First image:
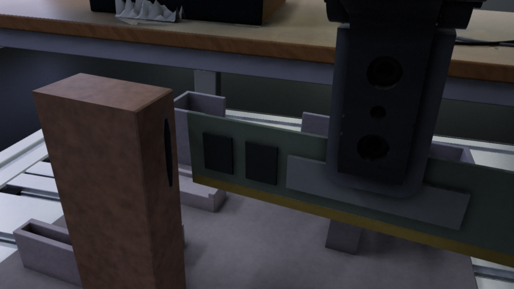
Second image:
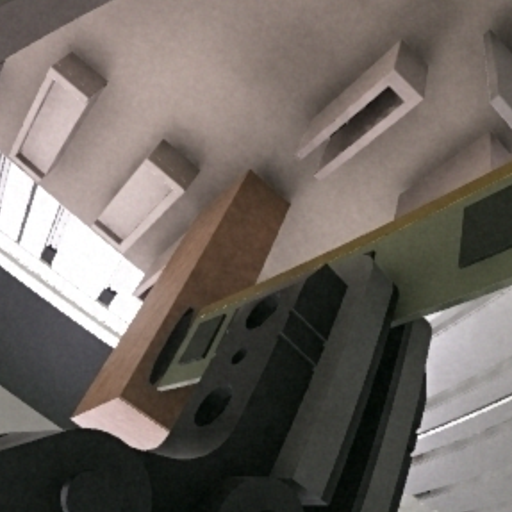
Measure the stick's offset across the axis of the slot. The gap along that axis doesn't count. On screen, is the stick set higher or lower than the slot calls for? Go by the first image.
higher
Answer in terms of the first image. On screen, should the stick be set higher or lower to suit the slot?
lower
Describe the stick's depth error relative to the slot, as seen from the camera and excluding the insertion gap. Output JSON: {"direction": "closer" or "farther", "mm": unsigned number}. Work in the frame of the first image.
{"direction": "closer", "mm": 2}
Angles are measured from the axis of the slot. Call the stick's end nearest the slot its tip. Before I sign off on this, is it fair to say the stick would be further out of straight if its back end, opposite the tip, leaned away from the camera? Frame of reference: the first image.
No
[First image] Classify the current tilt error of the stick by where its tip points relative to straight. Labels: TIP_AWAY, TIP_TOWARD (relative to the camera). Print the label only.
TIP_AWAY
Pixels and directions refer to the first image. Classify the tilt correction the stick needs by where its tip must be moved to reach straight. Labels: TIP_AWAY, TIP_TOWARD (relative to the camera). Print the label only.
TIP_TOWARD
